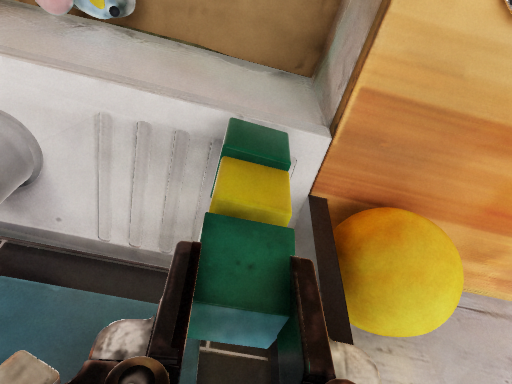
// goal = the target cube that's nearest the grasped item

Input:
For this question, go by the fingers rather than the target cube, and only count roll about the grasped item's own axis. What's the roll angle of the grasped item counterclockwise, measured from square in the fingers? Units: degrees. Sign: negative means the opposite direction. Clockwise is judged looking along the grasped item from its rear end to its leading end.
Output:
-4
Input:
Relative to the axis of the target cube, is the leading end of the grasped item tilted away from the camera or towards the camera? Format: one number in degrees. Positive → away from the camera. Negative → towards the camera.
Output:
-13
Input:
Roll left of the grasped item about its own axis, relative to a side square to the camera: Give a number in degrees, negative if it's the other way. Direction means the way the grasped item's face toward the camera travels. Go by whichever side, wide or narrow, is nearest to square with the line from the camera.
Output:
-10
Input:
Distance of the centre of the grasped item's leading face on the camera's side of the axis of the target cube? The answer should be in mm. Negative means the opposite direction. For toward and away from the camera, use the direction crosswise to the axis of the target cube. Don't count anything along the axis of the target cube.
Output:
+5.1
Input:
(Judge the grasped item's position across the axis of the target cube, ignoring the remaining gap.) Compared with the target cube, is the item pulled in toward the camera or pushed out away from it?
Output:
Pulled in
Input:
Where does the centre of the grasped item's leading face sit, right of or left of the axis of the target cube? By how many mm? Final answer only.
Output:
left, 0.4 mm
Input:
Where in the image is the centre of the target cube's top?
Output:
(243,236)
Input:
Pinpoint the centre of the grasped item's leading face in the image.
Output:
(241,243)
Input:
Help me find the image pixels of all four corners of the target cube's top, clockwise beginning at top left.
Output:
(212,197), (292,215), (269,269), (198,254)
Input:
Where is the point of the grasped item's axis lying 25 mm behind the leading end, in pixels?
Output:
(234,314)
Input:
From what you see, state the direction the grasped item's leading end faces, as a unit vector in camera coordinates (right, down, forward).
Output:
[0.05, -0.76, 0.65]
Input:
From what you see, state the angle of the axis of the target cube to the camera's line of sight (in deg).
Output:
44°
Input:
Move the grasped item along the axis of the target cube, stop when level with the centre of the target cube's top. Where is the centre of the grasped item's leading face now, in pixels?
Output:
(242,226)
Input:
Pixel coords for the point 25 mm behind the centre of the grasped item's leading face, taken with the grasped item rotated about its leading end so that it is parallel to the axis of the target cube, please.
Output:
(235,304)
